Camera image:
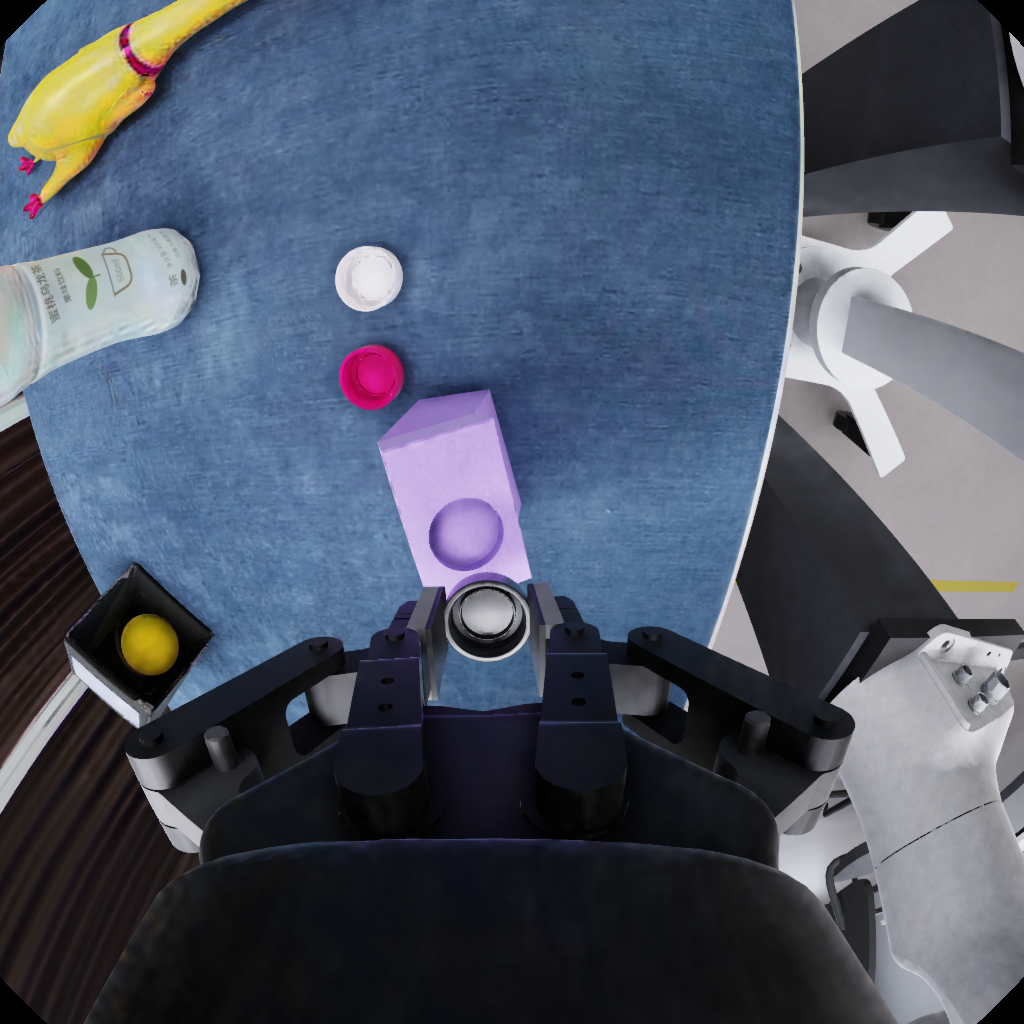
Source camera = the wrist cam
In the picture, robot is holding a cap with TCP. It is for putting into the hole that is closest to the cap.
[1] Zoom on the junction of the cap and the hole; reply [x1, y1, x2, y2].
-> [360, 410, 600, 650]
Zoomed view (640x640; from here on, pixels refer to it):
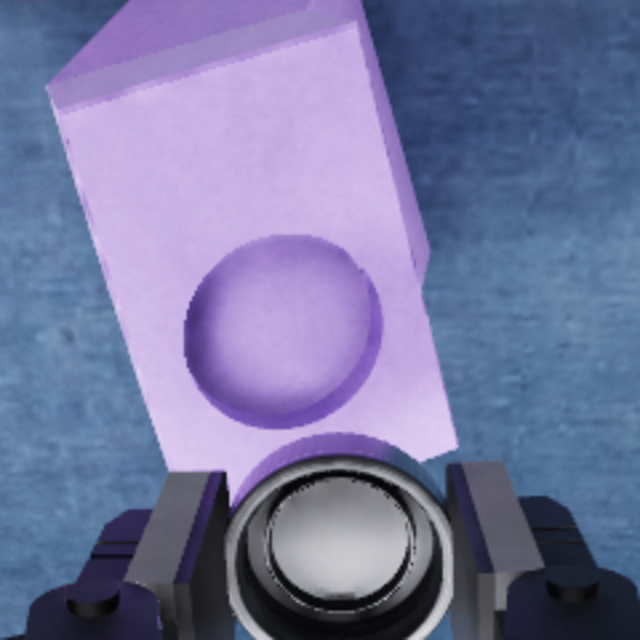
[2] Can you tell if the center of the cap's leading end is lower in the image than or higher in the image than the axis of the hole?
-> lower
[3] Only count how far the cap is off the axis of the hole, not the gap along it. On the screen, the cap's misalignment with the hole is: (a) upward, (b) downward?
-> (b) downward
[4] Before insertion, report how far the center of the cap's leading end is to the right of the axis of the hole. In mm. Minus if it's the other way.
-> -0.6
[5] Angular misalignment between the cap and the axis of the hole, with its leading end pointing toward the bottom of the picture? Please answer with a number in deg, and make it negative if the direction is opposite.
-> +4.8
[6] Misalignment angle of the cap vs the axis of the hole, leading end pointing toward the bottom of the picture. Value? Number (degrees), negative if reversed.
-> +4.8
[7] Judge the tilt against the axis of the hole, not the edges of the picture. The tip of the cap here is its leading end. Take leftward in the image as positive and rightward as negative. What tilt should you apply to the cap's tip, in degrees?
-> 15.6°
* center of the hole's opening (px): [285, 334]
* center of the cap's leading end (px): [339, 535]
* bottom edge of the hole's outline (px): [288, 429]
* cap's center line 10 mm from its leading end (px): [339, 566]
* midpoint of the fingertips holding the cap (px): [338, 560]
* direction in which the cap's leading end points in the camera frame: [-0.05, -0.18, 0.98]
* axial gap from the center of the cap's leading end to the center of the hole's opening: 29.9 mm
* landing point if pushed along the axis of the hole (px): [284, 448]
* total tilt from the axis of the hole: 16.4°
